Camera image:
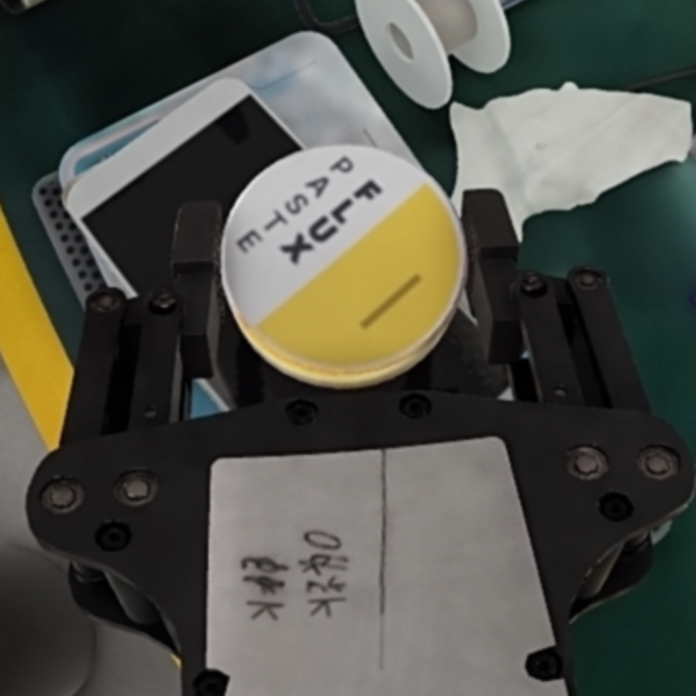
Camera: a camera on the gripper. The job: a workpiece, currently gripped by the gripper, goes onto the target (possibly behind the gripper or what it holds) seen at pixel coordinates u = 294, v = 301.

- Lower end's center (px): (343, 277)
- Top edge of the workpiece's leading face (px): (341, 174)
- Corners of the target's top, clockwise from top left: (54, 195), (235, 64), (561, 398), (370, 577)
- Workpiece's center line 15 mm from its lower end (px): (344, 254)
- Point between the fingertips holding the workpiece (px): (343, 243)
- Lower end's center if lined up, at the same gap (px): (289, 251)
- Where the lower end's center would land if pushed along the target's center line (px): (338, 323)
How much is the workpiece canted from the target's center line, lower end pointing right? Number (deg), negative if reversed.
1
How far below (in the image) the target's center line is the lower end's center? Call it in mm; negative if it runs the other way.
5.9
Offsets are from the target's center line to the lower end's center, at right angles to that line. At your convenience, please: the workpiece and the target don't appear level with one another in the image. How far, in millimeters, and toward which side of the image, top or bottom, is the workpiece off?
Toward the bottom, 5.9 mm
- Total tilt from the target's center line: 2°
